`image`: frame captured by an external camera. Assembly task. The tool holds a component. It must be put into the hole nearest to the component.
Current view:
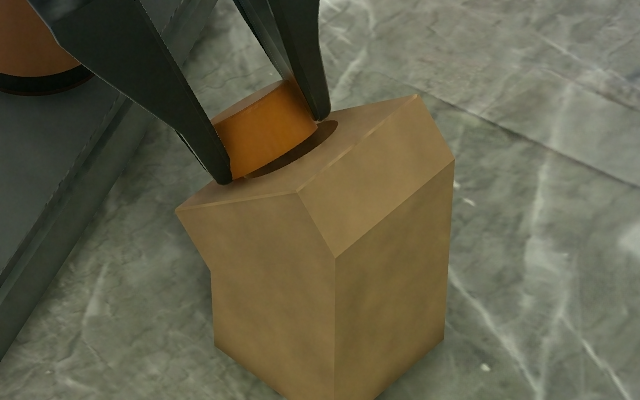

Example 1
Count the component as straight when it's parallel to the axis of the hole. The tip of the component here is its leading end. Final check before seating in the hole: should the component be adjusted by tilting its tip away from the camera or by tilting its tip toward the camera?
It should be adjusted by tilting its tip 5° away from the camera.
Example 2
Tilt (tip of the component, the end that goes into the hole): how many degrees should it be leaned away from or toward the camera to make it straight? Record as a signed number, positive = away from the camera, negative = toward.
5°
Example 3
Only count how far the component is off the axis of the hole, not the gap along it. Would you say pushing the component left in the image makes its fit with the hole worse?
Yes
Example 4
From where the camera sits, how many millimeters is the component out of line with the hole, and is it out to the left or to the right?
4.8 mm, to the left
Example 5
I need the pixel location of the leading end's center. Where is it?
x=272, y=153
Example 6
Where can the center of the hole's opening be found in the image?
x=290, y=149
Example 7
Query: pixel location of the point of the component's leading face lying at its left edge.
x=227, y=179
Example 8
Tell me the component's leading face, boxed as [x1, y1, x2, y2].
[227, 126, 317, 180]
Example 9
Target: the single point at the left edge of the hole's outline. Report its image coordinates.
x=243, y=176
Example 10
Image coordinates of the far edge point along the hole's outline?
x=284, y=139
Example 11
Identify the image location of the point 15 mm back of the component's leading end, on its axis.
x=244, y=105
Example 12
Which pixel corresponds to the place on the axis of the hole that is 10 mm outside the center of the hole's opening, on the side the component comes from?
x=272, y=117
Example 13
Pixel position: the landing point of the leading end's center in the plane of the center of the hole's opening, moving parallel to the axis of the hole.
x=275, y=158
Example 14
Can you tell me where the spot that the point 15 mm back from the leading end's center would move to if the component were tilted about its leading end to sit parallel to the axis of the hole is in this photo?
x=244, y=105
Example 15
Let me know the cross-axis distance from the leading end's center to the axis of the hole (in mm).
4.8 mm
